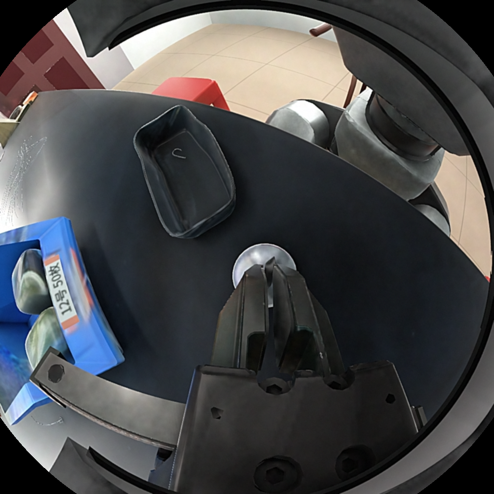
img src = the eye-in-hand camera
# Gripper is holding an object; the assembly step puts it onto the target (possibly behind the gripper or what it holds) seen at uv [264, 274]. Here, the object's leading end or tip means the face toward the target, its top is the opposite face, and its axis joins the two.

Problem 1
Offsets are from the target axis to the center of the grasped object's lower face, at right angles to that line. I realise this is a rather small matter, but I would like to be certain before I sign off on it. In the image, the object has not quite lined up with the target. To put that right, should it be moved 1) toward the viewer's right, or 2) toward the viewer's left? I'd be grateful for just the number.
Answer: 2

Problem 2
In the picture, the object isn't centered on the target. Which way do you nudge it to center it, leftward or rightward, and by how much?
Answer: Leftward, 3 mm
